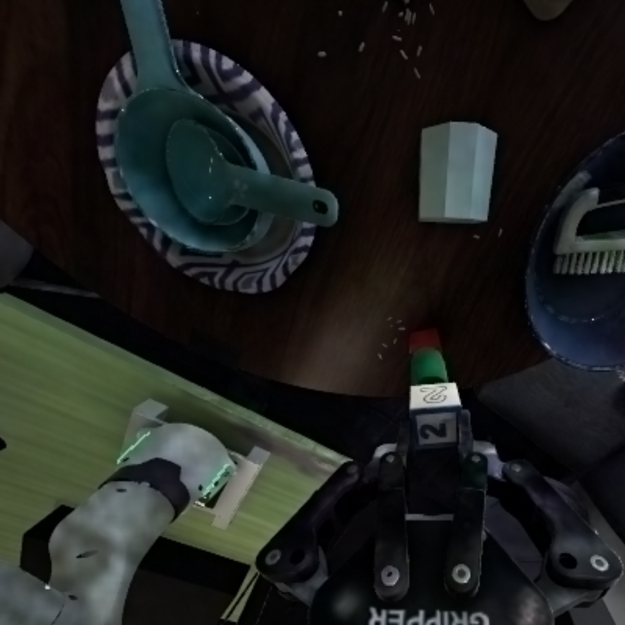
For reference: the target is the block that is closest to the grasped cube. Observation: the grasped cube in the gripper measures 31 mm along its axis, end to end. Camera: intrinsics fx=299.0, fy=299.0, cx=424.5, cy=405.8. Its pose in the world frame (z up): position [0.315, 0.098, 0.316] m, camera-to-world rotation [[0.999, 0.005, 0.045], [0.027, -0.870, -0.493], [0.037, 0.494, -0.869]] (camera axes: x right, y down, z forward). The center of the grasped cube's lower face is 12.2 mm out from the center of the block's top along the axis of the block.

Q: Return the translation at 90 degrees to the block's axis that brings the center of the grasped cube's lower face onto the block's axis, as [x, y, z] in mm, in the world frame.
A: [-1.9, 1.3, 0.0]

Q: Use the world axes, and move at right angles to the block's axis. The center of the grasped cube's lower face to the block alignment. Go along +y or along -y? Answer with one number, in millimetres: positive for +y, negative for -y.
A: +1.3

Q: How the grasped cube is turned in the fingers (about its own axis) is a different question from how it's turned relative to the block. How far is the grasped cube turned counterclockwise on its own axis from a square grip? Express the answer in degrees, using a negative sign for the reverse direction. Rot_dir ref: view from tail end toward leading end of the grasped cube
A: +1

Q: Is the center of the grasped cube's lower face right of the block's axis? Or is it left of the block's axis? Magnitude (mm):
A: Right, 1.7 mm

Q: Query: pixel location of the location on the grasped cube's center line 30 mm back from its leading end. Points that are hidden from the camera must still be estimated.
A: (436, 427)

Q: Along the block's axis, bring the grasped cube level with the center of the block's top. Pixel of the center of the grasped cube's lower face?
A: (433, 395)

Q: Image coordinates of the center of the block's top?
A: (430, 393)

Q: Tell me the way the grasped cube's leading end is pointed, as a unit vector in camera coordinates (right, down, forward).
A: [-0.02, -0.51, 0.86]

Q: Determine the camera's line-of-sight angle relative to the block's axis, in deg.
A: 27 degrees

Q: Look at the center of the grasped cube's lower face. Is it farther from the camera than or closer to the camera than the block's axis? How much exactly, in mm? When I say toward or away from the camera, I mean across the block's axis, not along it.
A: Farther, 1.6 mm

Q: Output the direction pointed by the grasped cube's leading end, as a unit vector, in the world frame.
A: [0.02, 0.02, -1.00]

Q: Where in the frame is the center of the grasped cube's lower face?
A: (434, 403)
